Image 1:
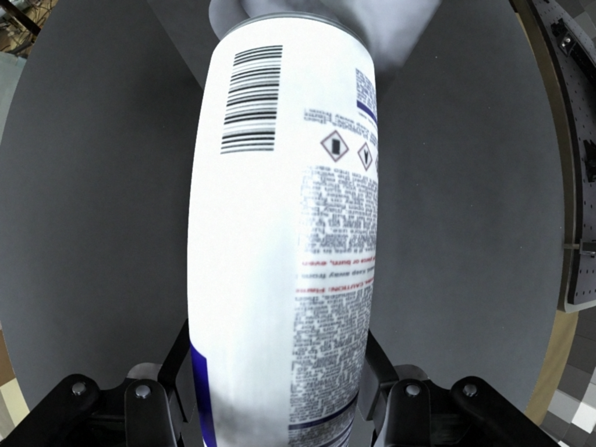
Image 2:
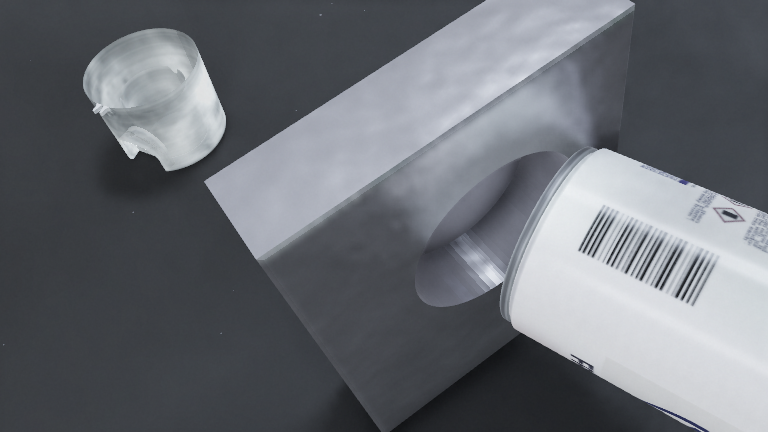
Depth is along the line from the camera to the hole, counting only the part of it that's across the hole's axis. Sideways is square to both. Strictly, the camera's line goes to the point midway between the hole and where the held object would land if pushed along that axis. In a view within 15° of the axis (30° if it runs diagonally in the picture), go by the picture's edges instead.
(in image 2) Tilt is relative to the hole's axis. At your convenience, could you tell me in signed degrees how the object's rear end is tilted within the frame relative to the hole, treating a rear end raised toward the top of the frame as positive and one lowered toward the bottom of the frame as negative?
+18°
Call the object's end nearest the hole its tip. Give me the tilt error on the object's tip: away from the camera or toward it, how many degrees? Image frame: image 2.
Toward the camera, 9°
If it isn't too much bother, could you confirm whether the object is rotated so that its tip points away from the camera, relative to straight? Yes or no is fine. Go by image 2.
No
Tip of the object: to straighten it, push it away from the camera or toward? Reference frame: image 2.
Away
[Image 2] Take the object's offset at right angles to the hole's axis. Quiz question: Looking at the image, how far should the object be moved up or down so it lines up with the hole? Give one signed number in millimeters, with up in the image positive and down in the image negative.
-10.7 mm
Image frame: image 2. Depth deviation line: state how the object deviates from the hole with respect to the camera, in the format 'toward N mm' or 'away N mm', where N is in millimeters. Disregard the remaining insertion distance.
away 4.5 mm
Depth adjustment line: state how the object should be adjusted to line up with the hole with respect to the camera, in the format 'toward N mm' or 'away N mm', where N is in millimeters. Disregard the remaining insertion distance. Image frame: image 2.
toward 4.5 mm
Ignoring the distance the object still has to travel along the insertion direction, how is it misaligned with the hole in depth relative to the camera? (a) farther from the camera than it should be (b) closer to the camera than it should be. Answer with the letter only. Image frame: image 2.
a
